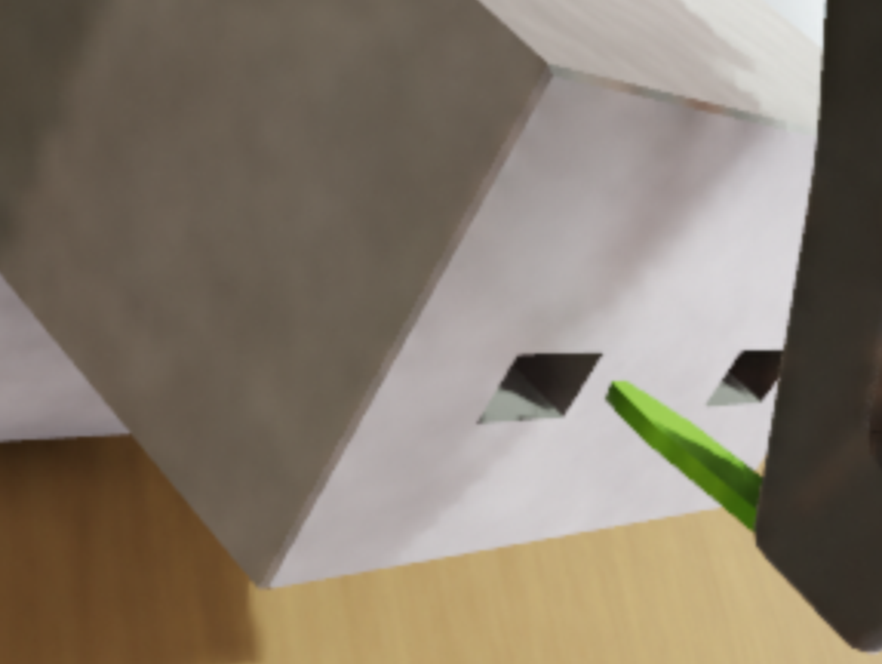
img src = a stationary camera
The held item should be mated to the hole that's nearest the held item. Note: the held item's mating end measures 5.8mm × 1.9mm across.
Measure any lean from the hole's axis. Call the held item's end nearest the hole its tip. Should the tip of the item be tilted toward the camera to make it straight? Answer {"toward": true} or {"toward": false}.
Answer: {"toward": true}

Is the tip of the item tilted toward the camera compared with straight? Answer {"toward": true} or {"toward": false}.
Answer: {"toward": false}

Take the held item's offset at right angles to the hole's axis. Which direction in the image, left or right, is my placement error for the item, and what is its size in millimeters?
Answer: Right, 5 mm

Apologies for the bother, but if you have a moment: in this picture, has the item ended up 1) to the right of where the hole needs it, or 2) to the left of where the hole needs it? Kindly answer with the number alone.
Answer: 1

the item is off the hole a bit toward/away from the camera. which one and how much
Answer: away, 3 mm

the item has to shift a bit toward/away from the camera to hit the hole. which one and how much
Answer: toward, 3 mm

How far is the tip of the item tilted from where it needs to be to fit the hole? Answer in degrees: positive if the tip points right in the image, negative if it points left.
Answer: -6°

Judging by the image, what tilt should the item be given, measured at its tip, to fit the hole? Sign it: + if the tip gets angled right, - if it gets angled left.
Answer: 6°

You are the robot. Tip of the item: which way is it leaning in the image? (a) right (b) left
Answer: b
